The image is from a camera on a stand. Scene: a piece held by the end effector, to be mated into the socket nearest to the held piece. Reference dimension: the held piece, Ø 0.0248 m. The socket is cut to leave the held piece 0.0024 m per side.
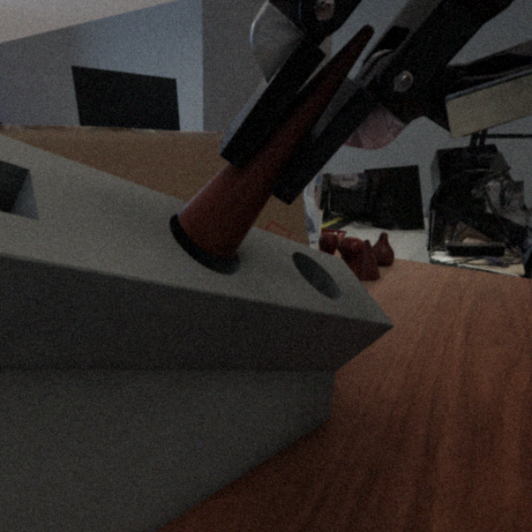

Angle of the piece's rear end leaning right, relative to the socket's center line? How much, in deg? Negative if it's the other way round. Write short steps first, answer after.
Leading end at (207, 232)
50 mm back along its center line: (303, 111)
If it were straight, that would be at (303, 110)
The difference has a component of 1.0 px right
At about 3.41 px/mm, that's 1.0 / 3.41 = 0.3 mm
Its rear end leans asin(0.3 / 50) = 0° that way
Answer: 0
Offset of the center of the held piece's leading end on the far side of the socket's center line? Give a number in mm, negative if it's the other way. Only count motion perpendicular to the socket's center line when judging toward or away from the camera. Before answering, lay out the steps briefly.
Leading end at (207, 232), socket at (206, 243)
Gap along the axis ≈ 1.1 mm
Pushed straight in, it lands at (205, 235)
Its miss has a component of 5.9 px away from the camera
Scale that way ≈ 1.2 px/mm
Offset = 5.9 / 1.2 = 4.9 mm
Answer: 4.9
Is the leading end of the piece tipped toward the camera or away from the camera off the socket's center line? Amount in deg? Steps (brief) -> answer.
If it were straight, the piece would be seen about 66° from end-on
It's seen about 65° from end-on
Its rear end leans 66 - 65 = 1° toward the camera, so its leading end points away from the camera
Answer: away, 1 deg
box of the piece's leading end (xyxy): [177, 208, 235, 258]
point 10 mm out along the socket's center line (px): (223, 222)
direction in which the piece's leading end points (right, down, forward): [-0.58, 0.65, 0.50]
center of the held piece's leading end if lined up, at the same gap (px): (207, 240)
